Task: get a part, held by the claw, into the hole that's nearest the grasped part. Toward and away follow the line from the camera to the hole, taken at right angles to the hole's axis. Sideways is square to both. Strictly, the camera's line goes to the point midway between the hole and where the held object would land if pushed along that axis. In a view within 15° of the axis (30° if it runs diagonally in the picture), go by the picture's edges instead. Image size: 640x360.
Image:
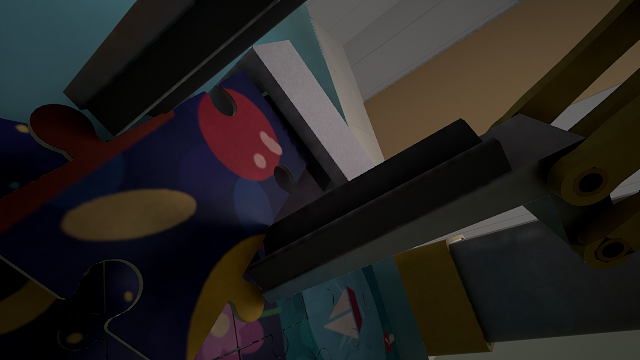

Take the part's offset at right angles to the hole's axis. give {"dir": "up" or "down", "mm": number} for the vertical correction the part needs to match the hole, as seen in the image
{"dir": "down", "mm": 13}
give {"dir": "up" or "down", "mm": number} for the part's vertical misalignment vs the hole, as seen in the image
{"dir": "up", "mm": 13}
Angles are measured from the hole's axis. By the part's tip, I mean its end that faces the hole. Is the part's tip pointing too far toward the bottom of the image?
No
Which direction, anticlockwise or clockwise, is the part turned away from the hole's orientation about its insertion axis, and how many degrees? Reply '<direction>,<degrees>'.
clockwise,4
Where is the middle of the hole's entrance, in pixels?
(296, 144)
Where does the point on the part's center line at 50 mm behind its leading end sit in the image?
(209, 187)
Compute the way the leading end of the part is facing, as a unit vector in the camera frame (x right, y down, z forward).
[0.27, -0.56, 0.78]
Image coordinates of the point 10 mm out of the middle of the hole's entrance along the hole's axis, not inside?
(287, 153)
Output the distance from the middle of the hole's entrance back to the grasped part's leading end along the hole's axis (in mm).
2 mm
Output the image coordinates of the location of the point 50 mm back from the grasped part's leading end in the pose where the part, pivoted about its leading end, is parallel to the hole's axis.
(199, 172)
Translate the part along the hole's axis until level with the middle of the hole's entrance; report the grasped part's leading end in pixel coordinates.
(279, 117)
